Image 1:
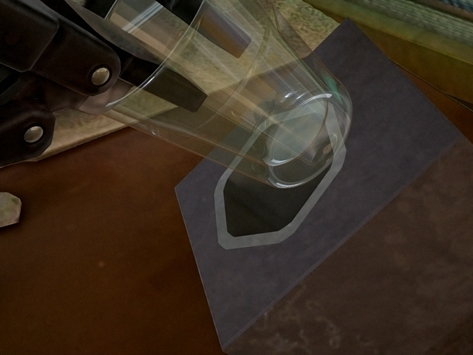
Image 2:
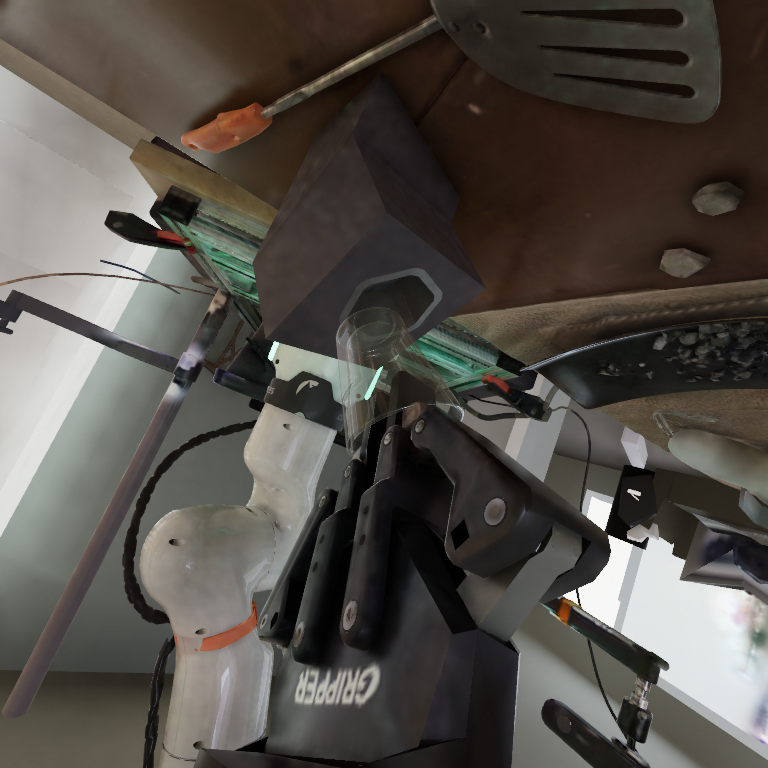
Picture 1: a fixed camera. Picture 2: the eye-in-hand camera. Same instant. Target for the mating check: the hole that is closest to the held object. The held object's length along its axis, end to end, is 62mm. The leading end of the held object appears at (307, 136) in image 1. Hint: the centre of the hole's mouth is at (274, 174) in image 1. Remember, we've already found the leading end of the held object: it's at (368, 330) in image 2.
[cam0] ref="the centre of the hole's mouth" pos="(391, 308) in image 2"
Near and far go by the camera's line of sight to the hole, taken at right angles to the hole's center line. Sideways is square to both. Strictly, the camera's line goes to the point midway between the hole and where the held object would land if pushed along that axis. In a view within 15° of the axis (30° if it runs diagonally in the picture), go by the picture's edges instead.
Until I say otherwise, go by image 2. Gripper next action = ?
Tilt the held object's tail end 4 degrees to the far side, pivoting on its leading end. Shift the held object 0.0148 m right and 0.0061 m to the near side. Then slide it straight in.
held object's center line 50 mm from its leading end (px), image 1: (181, 43)
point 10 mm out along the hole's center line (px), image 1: (253, 156)
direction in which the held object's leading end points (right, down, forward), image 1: [0.71, 0.45, 0.55]
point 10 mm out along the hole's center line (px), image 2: (397, 324)
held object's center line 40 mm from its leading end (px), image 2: (391, 393)
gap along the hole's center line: 0.0035 m
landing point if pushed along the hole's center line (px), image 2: (367, 325)
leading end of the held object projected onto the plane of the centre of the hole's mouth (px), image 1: (314, 143)
